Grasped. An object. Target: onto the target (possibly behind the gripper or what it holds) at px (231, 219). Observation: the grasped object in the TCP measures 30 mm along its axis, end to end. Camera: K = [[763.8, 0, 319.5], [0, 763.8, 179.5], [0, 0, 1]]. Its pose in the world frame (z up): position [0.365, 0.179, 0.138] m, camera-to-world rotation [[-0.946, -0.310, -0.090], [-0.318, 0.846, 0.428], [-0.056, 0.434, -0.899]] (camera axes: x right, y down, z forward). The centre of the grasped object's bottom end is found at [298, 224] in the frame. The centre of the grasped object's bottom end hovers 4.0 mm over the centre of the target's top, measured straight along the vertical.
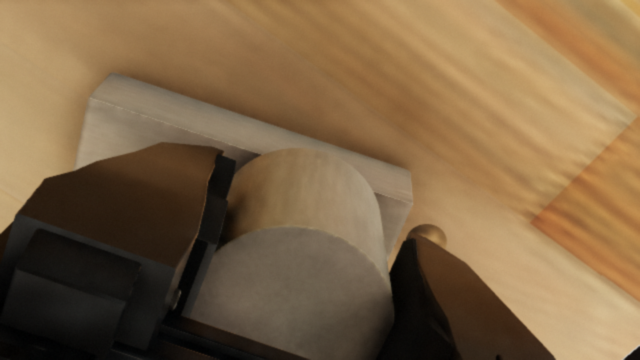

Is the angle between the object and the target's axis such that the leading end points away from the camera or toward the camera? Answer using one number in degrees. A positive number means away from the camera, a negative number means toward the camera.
4
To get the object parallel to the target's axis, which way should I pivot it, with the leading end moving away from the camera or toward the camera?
Toward
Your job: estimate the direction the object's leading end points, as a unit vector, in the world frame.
[0.03, 0.06, -1.00]
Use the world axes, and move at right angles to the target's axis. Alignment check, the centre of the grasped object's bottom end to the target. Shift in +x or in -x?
+x
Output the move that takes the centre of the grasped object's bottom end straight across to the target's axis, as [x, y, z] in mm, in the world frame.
[11.5, 5.6, 0.0]
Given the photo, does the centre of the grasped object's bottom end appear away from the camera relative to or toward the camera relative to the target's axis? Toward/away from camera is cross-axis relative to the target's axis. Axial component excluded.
Toward
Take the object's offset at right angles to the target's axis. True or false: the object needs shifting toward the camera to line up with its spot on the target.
False
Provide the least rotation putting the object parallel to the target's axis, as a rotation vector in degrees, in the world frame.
[-4, 2, 0]
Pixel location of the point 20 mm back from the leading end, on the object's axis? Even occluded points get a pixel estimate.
[293, 281]
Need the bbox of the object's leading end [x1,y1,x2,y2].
[216, 147, 380, 295]
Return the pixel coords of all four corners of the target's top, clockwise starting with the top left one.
[86, 96], [414, 204], [359, 328], [57, 234]
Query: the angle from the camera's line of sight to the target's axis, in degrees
30
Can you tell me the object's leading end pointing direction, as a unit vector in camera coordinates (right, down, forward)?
[0.01, -0.39, 0.92]
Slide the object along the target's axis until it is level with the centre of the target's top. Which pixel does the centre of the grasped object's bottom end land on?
[300, 213]
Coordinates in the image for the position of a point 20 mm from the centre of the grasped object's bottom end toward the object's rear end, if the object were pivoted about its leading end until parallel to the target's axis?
[287, 287]
